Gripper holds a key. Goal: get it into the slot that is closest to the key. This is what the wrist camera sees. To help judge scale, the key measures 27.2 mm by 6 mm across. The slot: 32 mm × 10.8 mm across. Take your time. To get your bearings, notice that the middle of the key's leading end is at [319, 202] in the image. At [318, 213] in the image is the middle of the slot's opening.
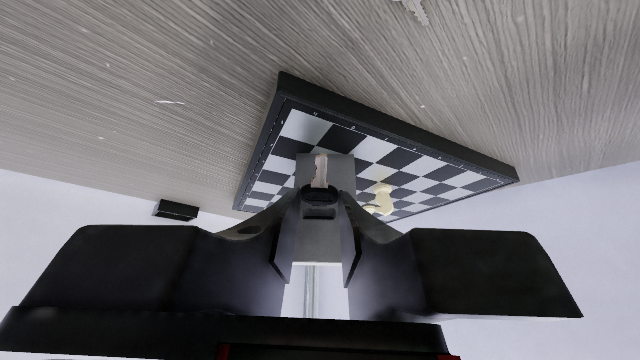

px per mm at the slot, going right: 1.1
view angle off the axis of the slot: 16.8°
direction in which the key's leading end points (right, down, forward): [-0.01, 0.46, 0.89]
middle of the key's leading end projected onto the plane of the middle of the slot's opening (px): [318, 215]
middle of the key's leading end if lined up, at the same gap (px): [318, 200]
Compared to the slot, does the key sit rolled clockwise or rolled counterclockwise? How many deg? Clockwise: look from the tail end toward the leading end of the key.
clockwise, 2.2°
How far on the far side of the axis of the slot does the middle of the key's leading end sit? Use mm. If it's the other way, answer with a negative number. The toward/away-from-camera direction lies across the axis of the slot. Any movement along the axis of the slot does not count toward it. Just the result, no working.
-2
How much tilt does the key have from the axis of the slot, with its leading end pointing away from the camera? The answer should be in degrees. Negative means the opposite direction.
-1.4
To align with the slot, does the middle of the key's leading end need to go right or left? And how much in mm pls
left, 1 mm
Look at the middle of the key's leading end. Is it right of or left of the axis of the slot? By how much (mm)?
right, 1 mm
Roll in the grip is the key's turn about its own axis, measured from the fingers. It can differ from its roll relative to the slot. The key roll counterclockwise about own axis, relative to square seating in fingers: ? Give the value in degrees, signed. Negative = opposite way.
-1.8
